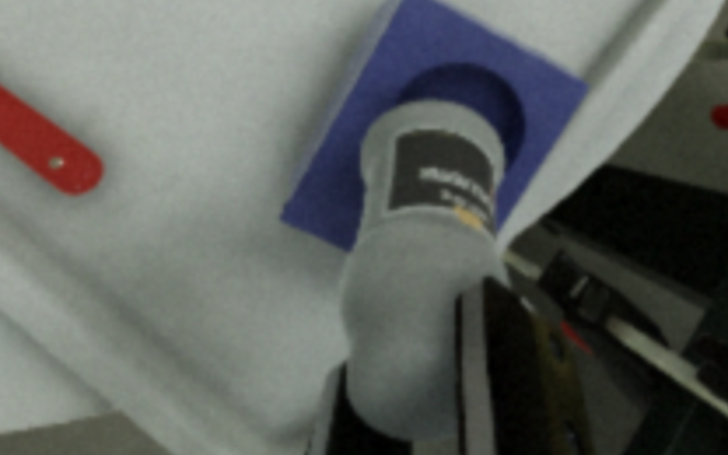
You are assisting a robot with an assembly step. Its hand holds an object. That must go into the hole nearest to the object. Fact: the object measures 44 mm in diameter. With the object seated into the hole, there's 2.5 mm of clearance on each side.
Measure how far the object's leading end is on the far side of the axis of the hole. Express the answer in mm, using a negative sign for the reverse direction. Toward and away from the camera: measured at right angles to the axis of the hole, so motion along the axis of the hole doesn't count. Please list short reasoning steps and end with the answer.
Leading end at (432, 158), hole at (457, 129)
Gap along the axis ≈ 24.3 mm
Pushed straight in, it lands at (429, 127)
Its miss has a component of 6.0 px toward the camera
Scale that way ≈ 2.66 px/mm
Offset = 6.0 / 2.66 = 2.3 mm
So: -2.3

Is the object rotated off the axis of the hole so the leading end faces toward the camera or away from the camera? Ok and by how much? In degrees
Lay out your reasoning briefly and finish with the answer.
If it were straight, the object would be seen about 26° from end-on
It's seen about 39° from end-on
Its tail end leans 39 - 26 = 13° away from the camera, so its leading end points toward the camera
So: 13° toward

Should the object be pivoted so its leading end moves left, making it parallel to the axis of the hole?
Yes

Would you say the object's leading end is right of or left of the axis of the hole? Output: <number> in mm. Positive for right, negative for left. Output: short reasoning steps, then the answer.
Leading end at (432, 158), hole at (457, 129)
Gap along the axis ≈ 24.3 mm
Pushed straight in, it lands at (429, 127)
Its miss has a component of 26.8 px left
Scale that way ≈ 2.82 px/mm
Offset = 26.8 / 2.82 = 9.5 mm
So: -9.5

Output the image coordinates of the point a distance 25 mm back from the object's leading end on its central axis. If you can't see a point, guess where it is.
(429, 220)

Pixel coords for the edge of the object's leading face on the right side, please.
(503, 152)

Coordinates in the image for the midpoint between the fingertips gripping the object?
(430, 338)

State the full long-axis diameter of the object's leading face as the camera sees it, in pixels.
142

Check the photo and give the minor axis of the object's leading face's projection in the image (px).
114

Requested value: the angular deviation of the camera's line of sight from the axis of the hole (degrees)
23

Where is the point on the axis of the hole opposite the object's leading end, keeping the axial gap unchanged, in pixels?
(464, 160)

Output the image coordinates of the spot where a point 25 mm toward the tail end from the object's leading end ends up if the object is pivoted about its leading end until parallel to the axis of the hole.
(436, 201)
